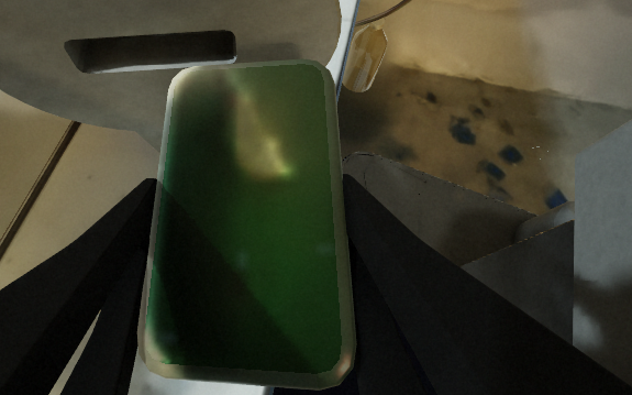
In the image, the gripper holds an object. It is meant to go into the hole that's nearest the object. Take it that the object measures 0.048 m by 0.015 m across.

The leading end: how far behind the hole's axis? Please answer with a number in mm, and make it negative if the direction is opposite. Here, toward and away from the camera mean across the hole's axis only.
-2.5
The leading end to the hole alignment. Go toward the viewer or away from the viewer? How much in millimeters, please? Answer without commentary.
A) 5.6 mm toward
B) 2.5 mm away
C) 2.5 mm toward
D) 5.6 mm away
B
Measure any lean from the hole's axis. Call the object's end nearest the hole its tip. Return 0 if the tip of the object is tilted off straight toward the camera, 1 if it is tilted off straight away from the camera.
0
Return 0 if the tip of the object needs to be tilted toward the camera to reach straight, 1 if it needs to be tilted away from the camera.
1
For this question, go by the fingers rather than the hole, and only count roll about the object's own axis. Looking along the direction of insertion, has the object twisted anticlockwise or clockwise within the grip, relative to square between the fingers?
anticlockwise
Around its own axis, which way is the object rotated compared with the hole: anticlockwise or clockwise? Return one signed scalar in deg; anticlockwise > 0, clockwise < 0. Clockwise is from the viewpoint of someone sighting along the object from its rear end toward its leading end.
+10
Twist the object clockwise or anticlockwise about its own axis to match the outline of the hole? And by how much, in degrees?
clockwise, 10°
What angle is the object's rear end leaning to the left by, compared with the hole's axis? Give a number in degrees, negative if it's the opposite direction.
+5
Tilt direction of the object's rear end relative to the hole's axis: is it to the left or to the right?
left
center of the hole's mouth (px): (153, 53)
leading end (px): (251, 70)
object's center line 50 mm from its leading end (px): (247, 252)
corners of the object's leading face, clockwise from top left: (179, 64), (319, 54), (321, 76), (193, 84)
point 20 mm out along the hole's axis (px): (149, 110)
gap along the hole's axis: 8.6 mm
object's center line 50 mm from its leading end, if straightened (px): (267, 249)
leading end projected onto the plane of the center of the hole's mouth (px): (249, 47)
